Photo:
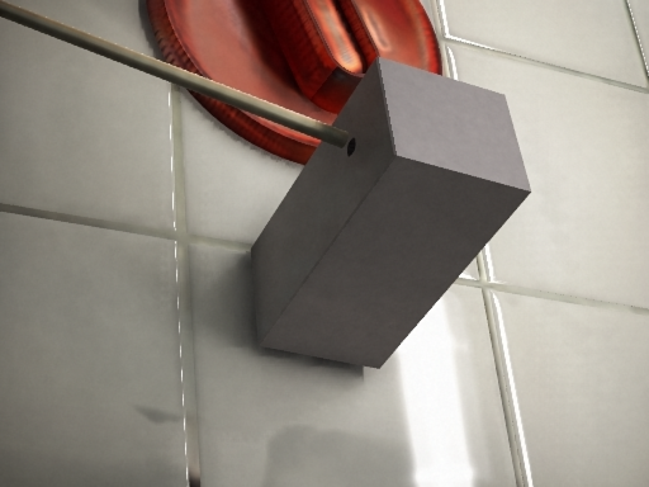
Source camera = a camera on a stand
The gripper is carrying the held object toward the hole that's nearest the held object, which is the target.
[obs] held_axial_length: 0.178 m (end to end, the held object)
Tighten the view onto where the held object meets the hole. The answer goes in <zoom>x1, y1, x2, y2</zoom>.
<zoom>240, 60, 400, 220</zoom>
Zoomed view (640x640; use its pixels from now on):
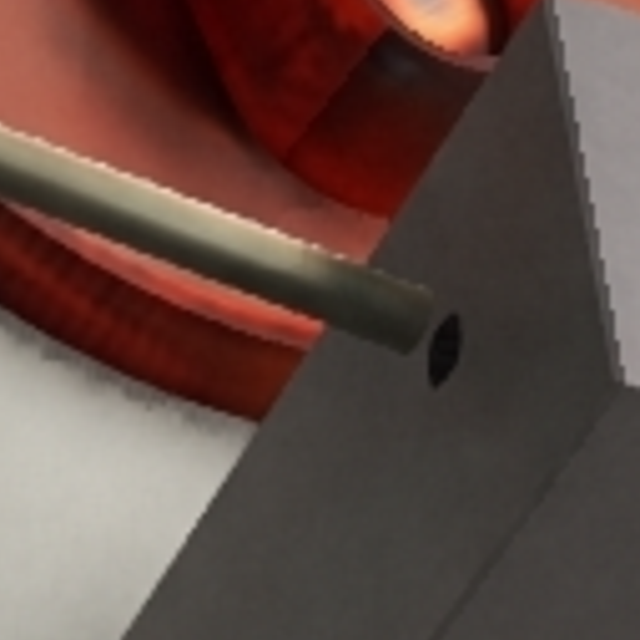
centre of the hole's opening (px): [444, 350]
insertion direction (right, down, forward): [0.90, 0.21, 0.39]
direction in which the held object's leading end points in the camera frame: [0.89, 0.31, 0.34]
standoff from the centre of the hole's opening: 3.5 mm
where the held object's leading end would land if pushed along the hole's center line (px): [462, 335]
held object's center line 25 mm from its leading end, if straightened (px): [86, 232]

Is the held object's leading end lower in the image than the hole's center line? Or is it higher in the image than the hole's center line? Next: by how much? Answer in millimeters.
higher, 1.3 mm

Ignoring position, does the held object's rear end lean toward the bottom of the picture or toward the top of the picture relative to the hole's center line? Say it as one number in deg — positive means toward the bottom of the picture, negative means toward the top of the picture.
-6

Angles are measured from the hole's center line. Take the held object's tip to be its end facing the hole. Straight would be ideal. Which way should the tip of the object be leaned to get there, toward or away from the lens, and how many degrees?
Away from the lens, 4°

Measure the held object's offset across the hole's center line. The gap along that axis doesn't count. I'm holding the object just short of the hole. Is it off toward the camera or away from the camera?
It's off toward the camera.
